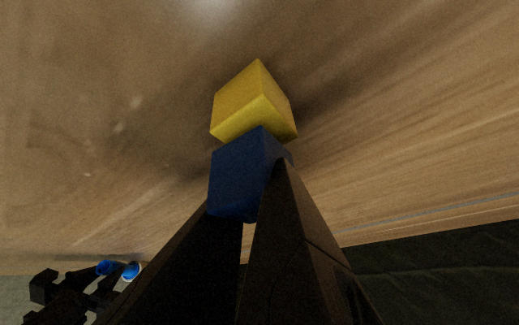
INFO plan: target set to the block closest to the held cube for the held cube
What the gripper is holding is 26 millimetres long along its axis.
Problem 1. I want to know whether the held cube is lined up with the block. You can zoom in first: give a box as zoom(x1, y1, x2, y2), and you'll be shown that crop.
zoom(180, 60, 360, 240)
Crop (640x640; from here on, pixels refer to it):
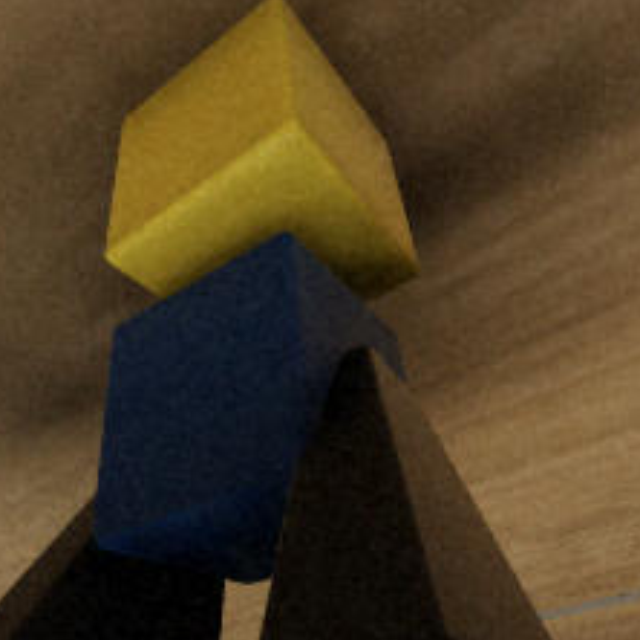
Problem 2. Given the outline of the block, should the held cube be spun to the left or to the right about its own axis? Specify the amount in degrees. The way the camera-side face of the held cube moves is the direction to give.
0°
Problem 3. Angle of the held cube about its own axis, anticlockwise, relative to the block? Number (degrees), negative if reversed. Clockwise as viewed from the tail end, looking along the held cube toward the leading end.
0
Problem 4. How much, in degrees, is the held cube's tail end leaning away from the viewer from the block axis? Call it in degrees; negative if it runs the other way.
3
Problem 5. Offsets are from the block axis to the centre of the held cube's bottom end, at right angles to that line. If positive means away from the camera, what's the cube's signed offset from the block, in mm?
+5.5 mm
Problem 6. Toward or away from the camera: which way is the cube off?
Away from the camera
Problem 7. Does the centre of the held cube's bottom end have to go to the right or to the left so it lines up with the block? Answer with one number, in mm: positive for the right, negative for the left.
1.6
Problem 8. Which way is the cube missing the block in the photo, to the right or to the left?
It's missing it to the left.
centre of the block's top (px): [269, 269]
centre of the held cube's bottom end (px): [259, 329]
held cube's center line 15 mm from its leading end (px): [265, 443]
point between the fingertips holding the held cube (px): [277, 406]
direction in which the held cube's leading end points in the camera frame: [-0.06, -0.84, 0.53]
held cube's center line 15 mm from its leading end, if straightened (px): [266, 440]
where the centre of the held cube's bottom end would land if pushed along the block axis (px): [257, 301]
